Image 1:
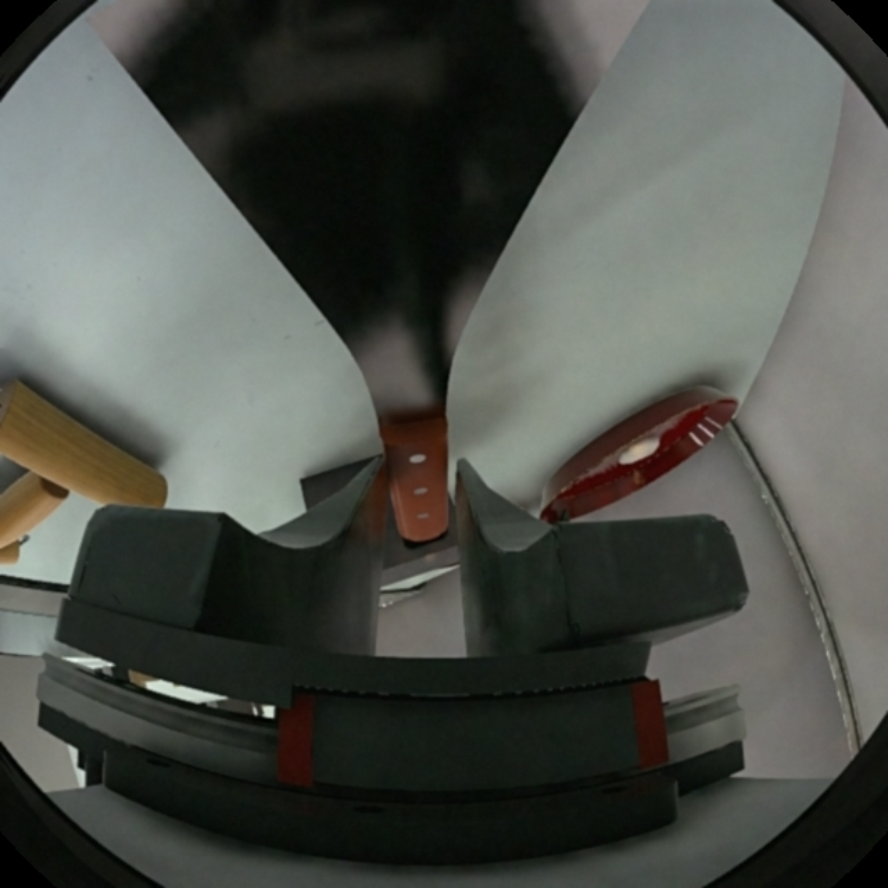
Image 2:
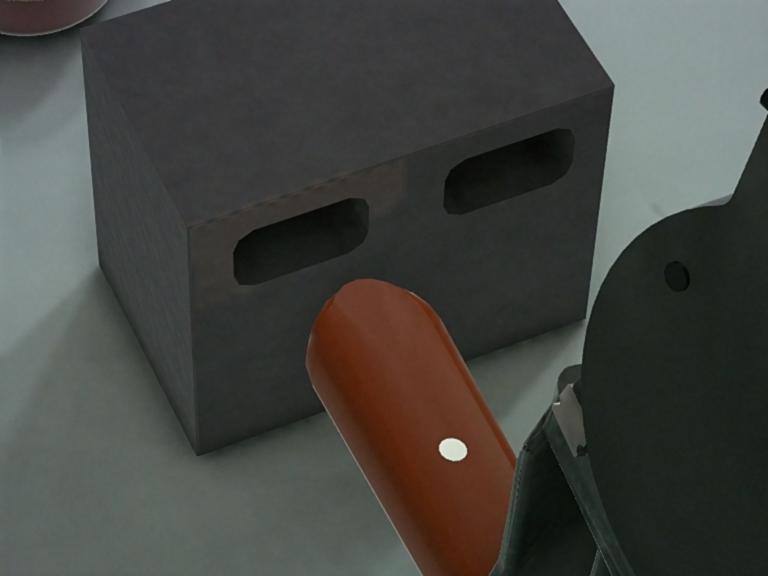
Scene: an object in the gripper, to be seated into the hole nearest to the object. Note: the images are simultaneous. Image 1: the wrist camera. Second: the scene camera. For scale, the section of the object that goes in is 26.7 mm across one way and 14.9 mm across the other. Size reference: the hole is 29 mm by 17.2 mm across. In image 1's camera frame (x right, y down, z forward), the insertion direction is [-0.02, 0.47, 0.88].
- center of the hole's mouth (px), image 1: [423, 531]
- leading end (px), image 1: [423, 527]
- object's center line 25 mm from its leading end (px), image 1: [421, 513]
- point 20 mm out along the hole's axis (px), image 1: [422, 521]
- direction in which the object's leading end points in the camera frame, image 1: [-0.02, 0.48, 0.88]
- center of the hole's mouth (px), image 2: [301, 241]
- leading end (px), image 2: [350, 305]
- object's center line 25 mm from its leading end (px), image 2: [404, 402]
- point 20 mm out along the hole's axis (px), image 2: [343, 315]
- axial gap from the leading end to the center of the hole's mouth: 20.7 mm
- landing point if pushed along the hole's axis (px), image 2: [306, 228]
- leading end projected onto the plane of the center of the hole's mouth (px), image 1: [423, 537]

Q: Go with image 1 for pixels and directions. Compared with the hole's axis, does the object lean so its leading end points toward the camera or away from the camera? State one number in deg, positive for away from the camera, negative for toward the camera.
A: -1

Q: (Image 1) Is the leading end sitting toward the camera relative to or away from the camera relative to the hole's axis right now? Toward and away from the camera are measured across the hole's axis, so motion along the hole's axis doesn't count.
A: toward

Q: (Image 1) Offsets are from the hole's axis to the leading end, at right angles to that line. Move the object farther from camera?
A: Yes

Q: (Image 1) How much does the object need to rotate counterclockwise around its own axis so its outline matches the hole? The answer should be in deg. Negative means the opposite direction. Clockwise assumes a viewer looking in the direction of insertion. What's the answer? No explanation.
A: 9
